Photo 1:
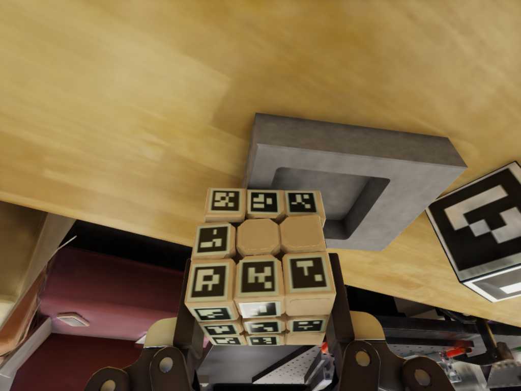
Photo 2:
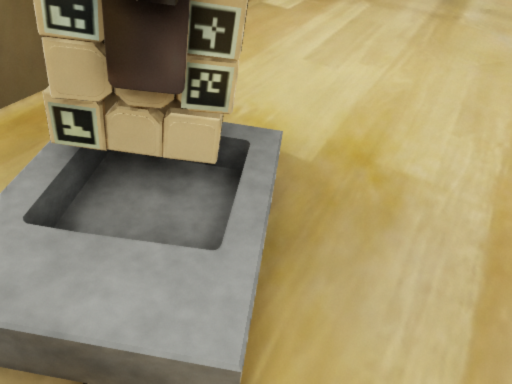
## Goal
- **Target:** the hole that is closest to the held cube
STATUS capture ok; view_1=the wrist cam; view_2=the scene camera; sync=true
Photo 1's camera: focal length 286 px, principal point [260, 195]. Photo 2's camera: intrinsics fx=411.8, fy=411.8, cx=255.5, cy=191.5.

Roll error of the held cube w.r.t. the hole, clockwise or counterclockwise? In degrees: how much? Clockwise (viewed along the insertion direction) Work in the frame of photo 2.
Counterclockwise, 7 degrees
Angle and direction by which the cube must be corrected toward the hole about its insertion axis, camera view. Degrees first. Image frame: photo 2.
7° clockwise
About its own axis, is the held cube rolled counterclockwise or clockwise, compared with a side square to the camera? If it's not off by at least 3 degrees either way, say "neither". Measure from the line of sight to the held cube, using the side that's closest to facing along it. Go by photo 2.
Clockwise
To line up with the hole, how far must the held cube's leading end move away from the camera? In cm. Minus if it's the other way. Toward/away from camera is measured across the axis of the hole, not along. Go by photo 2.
-3.1
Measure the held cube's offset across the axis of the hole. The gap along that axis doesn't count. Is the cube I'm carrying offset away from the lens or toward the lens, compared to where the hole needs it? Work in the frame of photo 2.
It's offset away from the lens.
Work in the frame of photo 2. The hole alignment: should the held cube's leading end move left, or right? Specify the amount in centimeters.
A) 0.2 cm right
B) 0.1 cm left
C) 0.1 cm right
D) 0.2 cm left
D
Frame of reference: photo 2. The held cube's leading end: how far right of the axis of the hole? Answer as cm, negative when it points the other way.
+0.2
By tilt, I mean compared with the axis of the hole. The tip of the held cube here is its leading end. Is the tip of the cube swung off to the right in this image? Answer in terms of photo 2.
No.
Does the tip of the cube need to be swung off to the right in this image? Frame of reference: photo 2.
Yes.
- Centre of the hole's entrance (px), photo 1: [318, 209]
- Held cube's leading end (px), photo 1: [263, 222]
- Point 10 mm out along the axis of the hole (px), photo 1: [320, 224]
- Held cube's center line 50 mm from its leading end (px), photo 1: [265, 312]
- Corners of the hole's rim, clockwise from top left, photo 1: [276, 166], [395, 178], [347, 240], [256, 234]
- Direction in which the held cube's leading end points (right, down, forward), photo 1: [-0.02, -0.73, 0.69]
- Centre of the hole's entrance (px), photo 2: [152, 175]
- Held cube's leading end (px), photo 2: [151, 115]
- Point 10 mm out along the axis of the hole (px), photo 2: [150, 151]
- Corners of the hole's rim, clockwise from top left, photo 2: [104, 117], [251, 140], [219, 256], [18, 222]
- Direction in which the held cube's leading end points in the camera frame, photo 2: [-0.16, 0.75, 0.64]
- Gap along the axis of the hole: 0.5 cm
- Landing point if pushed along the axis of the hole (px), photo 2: [152, 125]
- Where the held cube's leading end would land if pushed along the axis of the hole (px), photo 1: [262, 215]
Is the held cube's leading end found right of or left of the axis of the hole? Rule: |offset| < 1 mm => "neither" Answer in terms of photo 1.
Left
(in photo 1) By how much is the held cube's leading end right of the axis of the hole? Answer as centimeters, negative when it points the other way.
-3.1
